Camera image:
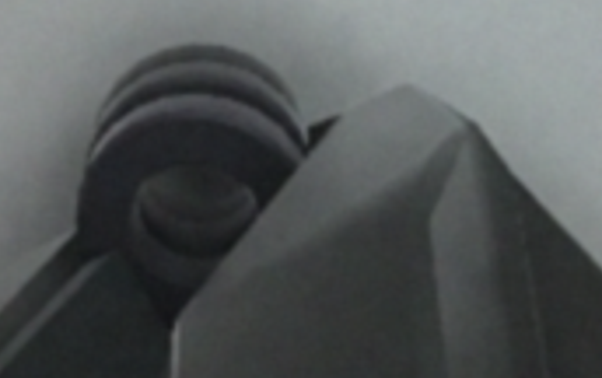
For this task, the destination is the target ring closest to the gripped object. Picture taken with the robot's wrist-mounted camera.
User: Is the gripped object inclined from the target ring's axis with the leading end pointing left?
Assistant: no

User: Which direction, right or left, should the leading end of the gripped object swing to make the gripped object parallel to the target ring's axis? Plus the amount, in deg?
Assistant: left, 4°

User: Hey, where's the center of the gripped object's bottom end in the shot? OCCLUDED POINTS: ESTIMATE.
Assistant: [199, 202]

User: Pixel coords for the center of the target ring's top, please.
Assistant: [198, 185]

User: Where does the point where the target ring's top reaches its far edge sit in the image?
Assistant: [190, 294]

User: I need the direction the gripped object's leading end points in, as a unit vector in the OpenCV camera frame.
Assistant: [0.07, -0.24, 0.97]

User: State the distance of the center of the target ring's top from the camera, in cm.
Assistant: 9.3 cm

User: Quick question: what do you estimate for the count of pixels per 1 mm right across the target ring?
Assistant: 24.4

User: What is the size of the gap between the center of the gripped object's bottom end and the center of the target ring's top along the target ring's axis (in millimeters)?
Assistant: 2 mm

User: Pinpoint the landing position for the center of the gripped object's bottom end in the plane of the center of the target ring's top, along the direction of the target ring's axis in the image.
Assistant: [200, 186]

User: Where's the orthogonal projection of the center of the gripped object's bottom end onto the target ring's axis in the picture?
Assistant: [197, 201]

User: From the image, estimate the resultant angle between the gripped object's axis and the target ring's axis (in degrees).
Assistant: 5°

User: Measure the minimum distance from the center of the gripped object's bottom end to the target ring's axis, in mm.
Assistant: 0 mm
